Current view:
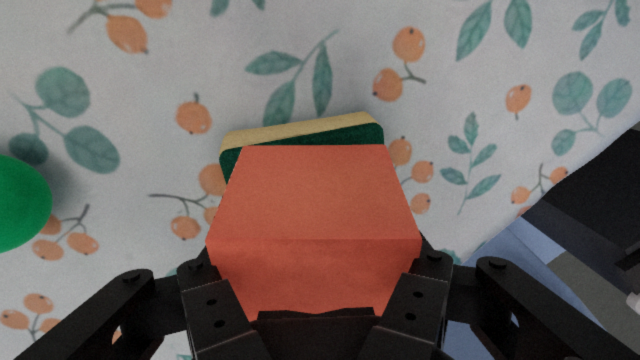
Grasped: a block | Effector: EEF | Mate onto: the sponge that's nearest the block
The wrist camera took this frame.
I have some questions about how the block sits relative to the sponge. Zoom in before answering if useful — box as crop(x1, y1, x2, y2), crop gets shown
crop(190, 30, 520, 360)
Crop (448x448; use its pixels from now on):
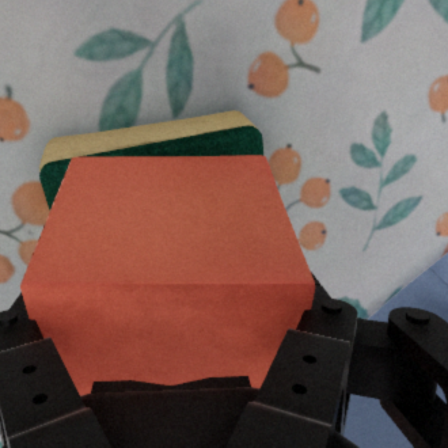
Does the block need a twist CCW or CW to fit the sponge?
It needs an 8° twist CCW.
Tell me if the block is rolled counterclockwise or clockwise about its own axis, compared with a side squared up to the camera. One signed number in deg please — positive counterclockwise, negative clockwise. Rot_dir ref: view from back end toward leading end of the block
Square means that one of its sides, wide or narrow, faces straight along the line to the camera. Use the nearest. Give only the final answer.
-1
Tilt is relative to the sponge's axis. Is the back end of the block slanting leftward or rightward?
It slants leftward.
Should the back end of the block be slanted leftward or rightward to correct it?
It should be slanted rightward.
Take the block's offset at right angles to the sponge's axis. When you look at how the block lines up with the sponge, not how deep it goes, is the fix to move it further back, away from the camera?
Yes
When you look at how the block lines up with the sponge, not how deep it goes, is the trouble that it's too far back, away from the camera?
No
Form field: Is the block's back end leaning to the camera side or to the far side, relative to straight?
The back end leans 7° to the far side.
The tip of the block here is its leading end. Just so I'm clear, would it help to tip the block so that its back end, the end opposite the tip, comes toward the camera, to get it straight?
Yes
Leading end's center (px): (170, 230)
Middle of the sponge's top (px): (162, 211)
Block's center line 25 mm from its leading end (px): (171, 272)
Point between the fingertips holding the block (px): (170, 282)
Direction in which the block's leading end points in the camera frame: [-0.03, -0.54, 0.84]
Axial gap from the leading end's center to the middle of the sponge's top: 36.1 mm
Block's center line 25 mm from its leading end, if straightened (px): (178, 263)
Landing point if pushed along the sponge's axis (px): (162, 195)
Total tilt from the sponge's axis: 10 degrees
